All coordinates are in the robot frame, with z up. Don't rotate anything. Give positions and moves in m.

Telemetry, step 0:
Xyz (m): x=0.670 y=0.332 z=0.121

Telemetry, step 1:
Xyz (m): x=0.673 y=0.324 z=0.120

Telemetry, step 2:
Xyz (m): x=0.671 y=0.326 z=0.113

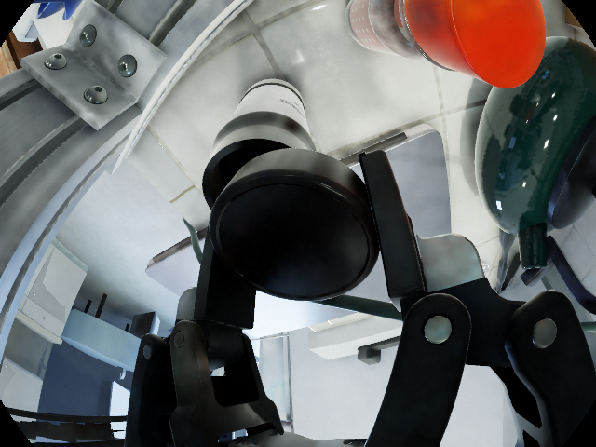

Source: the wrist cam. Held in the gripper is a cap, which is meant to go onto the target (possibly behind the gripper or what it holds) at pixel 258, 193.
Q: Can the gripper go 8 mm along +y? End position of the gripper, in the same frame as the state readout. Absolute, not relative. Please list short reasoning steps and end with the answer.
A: Now at x=0.671 y=0.326 z=0.113
Move by x=0.000 y=0.008 z=0.000
x: 0.671 + 0.000 = 0.671
y: 0.326 + 0.008 = 0.334
z: 0.113 + 0.000 = 0.113
=> x=0.671 y=0.334 z=0.113
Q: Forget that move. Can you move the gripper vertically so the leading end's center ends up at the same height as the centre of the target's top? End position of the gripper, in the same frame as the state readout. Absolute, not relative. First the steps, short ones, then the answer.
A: Now at x=0.671 y=0.326 z=0.113
Move by x=0.000 y=0.000 z=-0.014
x: 0.671 + 0.000 = 0.671
y: 0.326 + 0.000 = 0.326
z: 0.113 - 0.014 = 0.099
=> x=0.671 y=0.326 z=0.099
